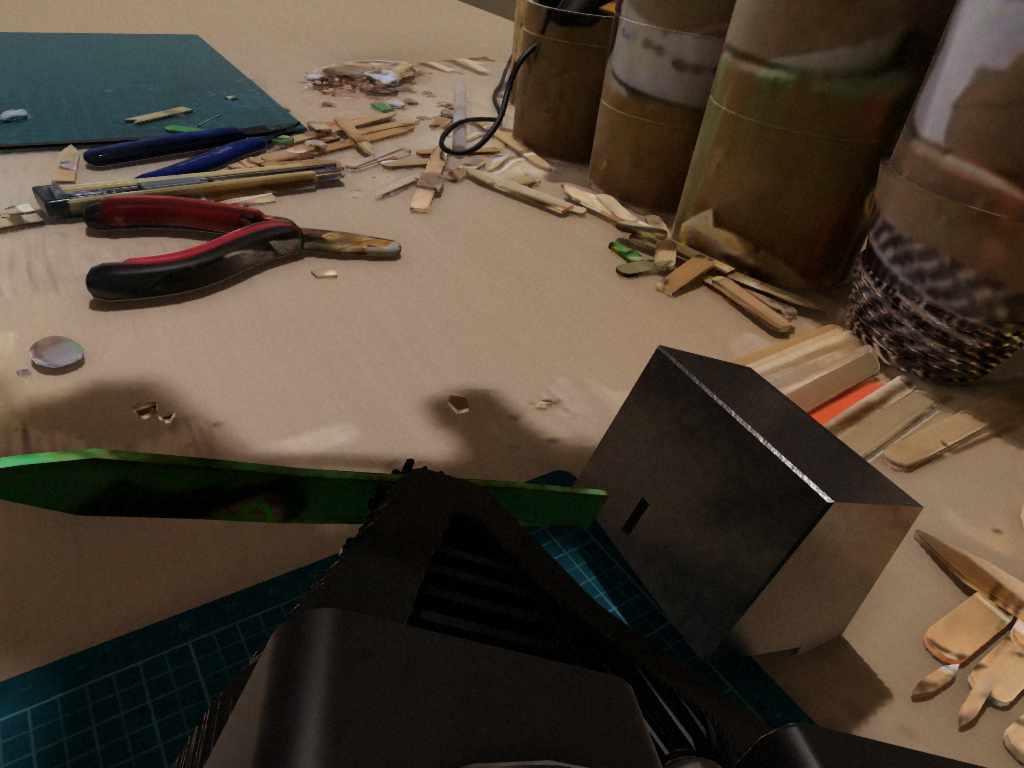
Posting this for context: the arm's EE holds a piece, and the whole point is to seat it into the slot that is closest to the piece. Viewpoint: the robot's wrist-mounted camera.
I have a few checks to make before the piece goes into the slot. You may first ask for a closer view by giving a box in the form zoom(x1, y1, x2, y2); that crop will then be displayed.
zoom(380, 310, 720, 650)
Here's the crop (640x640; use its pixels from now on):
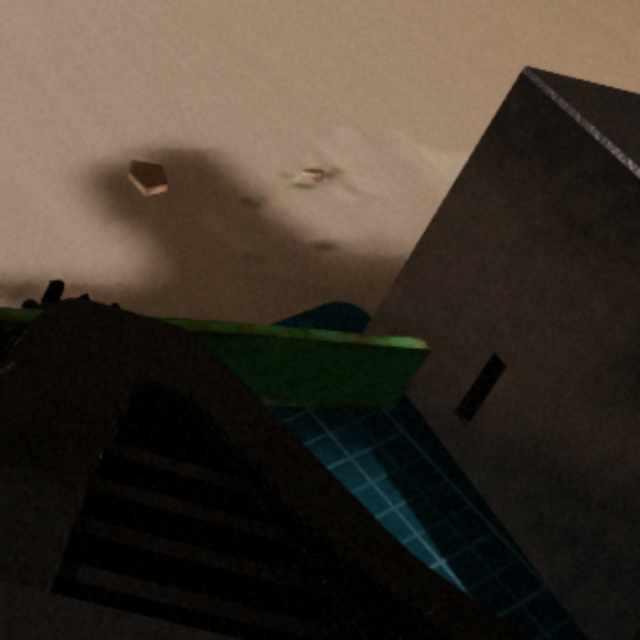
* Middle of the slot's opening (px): [480, 390]
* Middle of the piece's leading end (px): [410, 374]
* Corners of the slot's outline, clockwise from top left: [494, 351], [507, 366], [465, 428], [453, 412]
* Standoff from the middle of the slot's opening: 17 mm
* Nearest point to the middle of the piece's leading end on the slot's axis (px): [384, 387]
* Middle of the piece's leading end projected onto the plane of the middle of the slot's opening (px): [506, 378]
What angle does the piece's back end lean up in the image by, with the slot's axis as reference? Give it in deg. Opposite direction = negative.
+1
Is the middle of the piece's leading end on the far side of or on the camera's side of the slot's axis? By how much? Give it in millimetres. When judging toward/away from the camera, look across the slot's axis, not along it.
Camera's side, 4 mm
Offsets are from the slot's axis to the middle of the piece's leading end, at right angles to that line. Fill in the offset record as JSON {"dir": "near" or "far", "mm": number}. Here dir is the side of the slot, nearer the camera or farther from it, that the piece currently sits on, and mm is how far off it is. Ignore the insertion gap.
{"dir": "near", "mm": 4}
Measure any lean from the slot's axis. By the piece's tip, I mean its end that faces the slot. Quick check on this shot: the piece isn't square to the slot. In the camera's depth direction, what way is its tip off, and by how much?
Away from the camera, 5°
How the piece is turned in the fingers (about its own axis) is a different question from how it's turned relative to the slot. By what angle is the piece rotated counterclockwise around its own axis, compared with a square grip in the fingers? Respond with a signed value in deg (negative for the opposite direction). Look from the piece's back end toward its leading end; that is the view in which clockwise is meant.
0
